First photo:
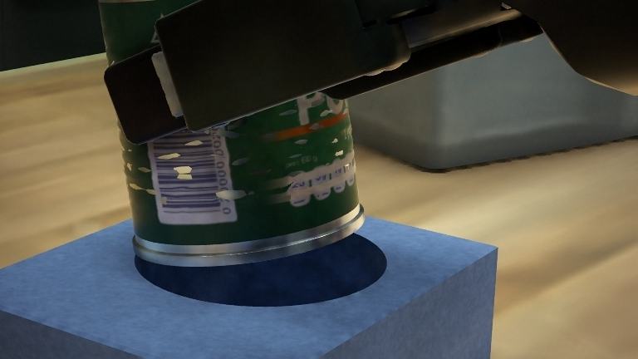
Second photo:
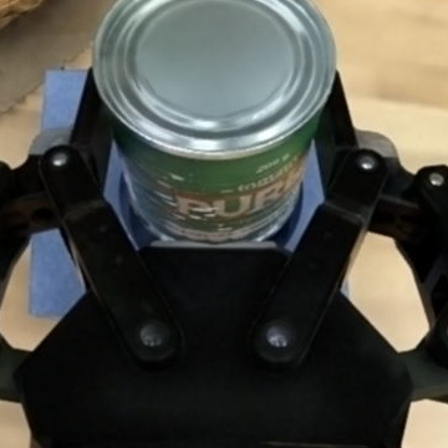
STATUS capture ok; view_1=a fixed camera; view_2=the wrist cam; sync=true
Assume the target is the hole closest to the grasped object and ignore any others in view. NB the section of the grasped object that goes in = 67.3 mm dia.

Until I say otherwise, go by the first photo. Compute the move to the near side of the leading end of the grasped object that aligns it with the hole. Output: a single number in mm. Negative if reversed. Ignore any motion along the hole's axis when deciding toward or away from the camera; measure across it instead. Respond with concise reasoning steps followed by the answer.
The first photo: lower end at [249, 232], hole at [261, 257]
The second photo: lower end at [213, 172], hole at [211, 189]
Let g be the gap along the axis, d the offset away from the first photo's camera, and s the offset to the right in the first photo
s ≈ -3.5 mm
In the first photo it looks 7.3 mm out along the axis: 0.94 g + 0.35 d = 7.3
In the second photo it looks 0.5 mm across the axis (right is positive): 0.78 d + 0.63 s = 0.5
Solving: g = 6.5 mm, d = 3.5 mm
So: 3.5
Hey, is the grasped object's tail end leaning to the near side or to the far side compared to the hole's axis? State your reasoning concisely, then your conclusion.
Lower end at [249, 232]
30 mm back along its center line: [235, 131]
If it were straight, that would be at [250, 132]
The difference has a component of 2.6 px to the far side
At about 0.93 px/mm, that's 2.6 / 0.93 = 2.8 mm
Its tail end leans asin(2.8 / 30) = 5° that way, so its lower end points to the near side
So: far side
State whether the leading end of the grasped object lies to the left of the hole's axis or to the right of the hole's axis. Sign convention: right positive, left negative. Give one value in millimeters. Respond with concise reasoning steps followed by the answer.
Lower end at [249, 232], hole at [261, 257]
Gap along the axis ≈ 6.5 mm
Pushed straight in, it lands at [249, 253]
Its miss has a component of 12.0 px left
Scale that way ≈ 3.45 px/mm
Offset = 12.0 / 3.45 = 3.5 mm
So: -3.5
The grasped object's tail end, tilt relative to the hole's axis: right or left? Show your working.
Lower end at [249, 232]
30 mm back along its center line: [235, 131]
If it were straight, that would be at [250, 132]
The difference has a component of 15.3 px left
At about 3.53 px/mm, that's 15.3 / 3.53 = 4.3 mm
Its tail end leans asin(4.3 / 30) = 8° that way, so its lower end points right
So: left
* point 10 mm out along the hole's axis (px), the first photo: [261, 225]
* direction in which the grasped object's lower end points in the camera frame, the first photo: [0.12, 0.97, 0.21]
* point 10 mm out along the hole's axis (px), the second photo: [211, 182]
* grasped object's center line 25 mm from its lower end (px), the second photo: [213, 139]
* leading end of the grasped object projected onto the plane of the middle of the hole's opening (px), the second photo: [213, 177]
